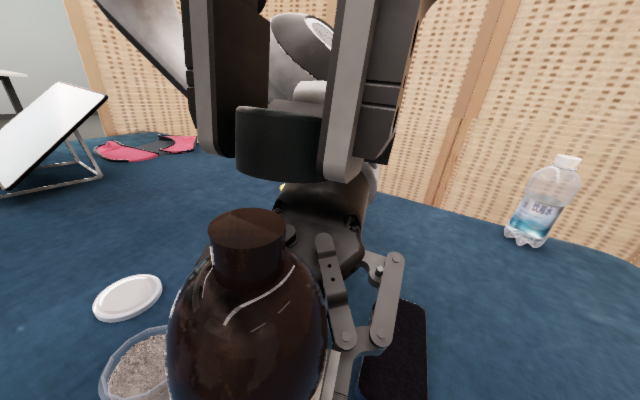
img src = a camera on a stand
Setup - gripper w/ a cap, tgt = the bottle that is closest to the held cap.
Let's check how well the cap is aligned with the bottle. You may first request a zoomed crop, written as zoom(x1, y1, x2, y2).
zoom(180, 90, 410, 320)
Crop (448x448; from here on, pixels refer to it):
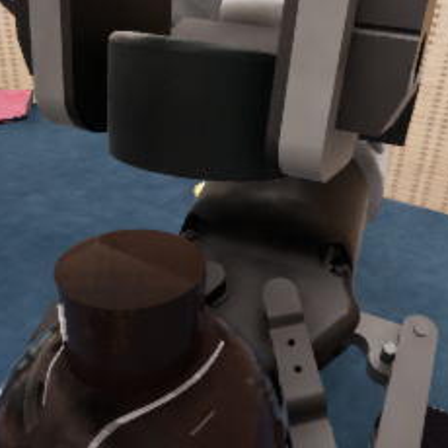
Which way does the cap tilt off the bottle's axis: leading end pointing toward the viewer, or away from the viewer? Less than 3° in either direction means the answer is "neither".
toward
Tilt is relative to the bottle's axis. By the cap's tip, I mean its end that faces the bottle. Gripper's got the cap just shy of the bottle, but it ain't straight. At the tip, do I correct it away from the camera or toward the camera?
Away
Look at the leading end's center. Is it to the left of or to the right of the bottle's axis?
right
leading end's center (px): (207, 155)
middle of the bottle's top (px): (133, 263)
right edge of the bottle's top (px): (206, 260)
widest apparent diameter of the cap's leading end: 193 px
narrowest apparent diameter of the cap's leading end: 42 px
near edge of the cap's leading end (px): (217, 182)
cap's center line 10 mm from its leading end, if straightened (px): (209, 88)
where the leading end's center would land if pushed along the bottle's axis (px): (204, 265)
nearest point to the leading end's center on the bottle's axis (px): (127, 150)
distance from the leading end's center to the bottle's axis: 11.7 mm
